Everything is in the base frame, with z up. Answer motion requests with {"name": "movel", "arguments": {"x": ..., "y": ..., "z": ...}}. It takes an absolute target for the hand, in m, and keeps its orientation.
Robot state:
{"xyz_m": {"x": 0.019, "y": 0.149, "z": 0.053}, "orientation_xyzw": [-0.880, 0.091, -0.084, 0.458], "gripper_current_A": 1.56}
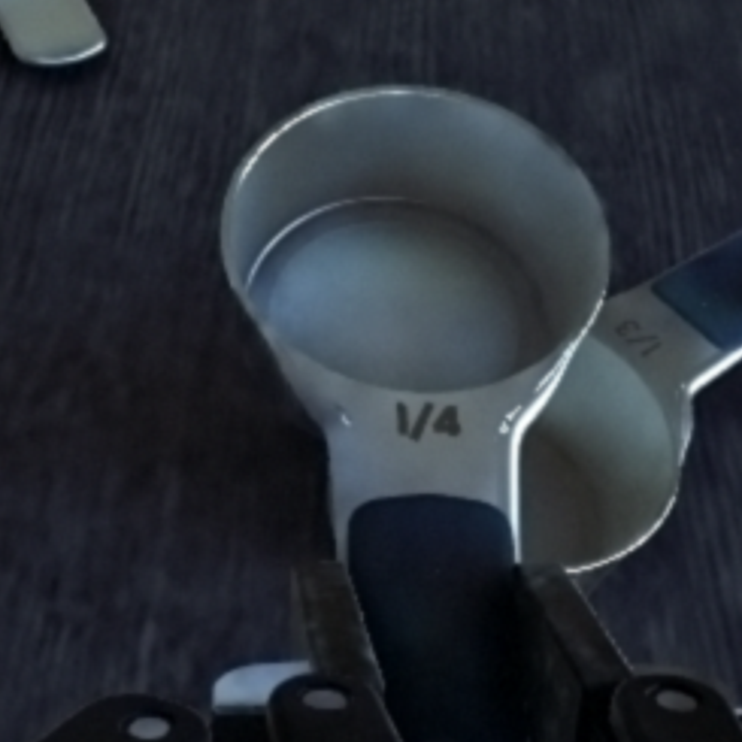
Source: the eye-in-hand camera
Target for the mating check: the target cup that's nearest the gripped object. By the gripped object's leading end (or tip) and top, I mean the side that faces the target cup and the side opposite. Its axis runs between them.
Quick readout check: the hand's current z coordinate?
0.053
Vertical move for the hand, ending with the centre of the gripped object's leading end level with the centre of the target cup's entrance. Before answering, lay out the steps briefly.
Now at {"x": 0.019, "y": 0.149, "z": 0.053}
Move by {"x": 0.000, "y": 0.000, "z": -0.018}
x: 0.019 + 0.000 = 0.019
y: 0.149 + 0.000 = 0.149
z: 0.053 - 0.018 = 0.035
Final answer: {"name": "movel", "arguments": {"x": 0.019, "y": 0.149, "z": 0.035}}
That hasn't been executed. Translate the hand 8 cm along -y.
{"name": "movel", "arguments": {"x": 0.019, "y": 0.069, "z": 0.053}}
